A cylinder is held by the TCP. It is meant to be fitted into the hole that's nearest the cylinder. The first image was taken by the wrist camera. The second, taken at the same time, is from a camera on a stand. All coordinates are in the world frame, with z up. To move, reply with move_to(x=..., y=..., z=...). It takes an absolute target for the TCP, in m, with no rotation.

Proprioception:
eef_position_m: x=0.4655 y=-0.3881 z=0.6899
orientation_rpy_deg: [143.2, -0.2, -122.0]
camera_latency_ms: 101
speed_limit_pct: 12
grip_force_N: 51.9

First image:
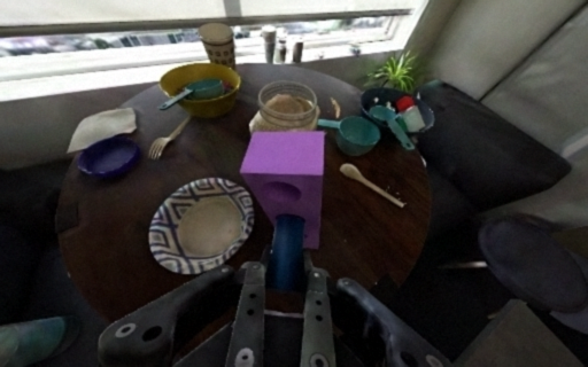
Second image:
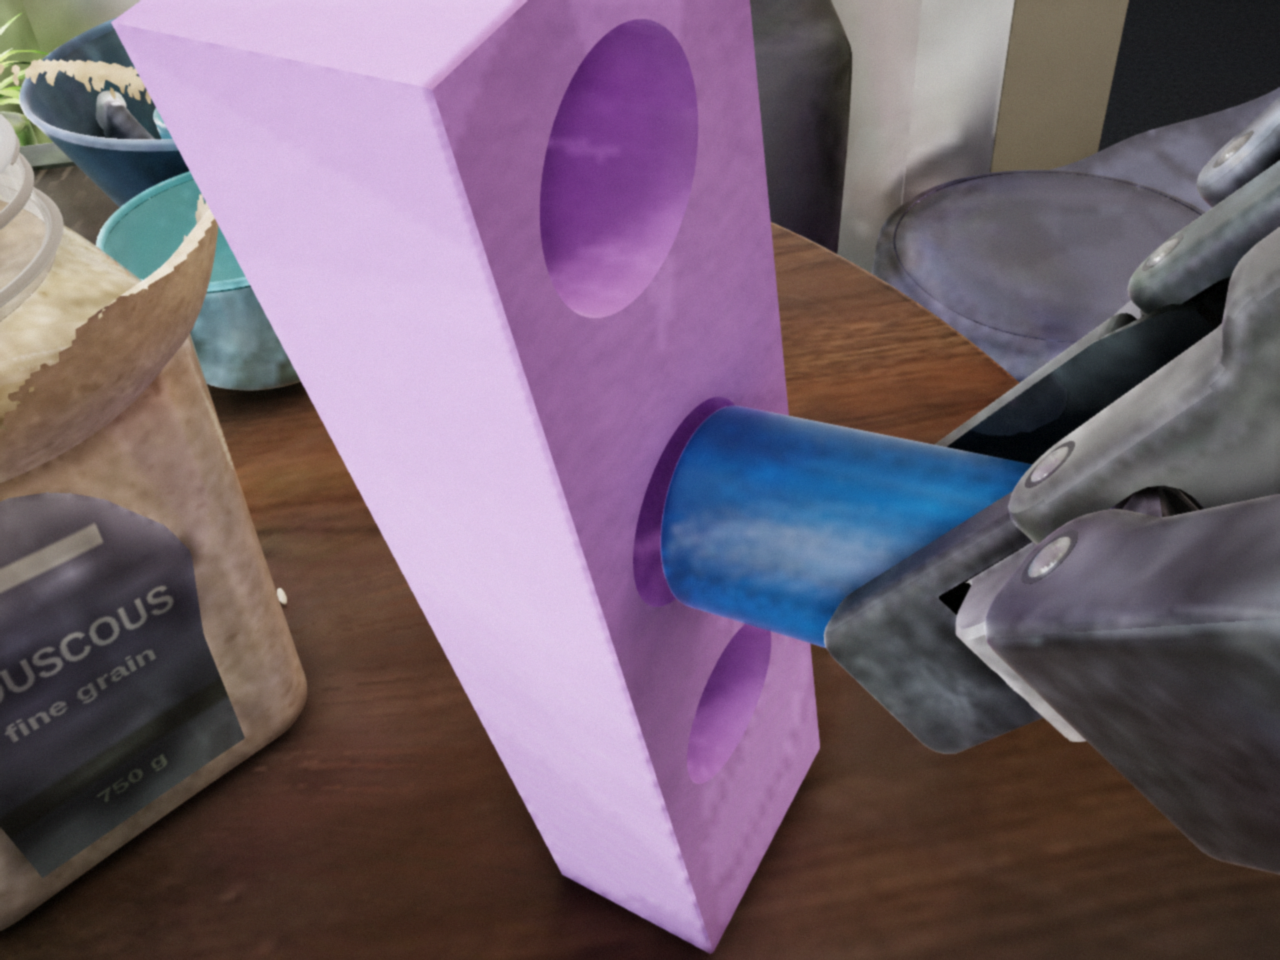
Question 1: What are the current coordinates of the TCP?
x=0.4655 y=-0.3881 z=0.6899
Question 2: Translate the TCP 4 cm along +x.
move_to(x=0.5055, y=-0.3881, z=0.6899)
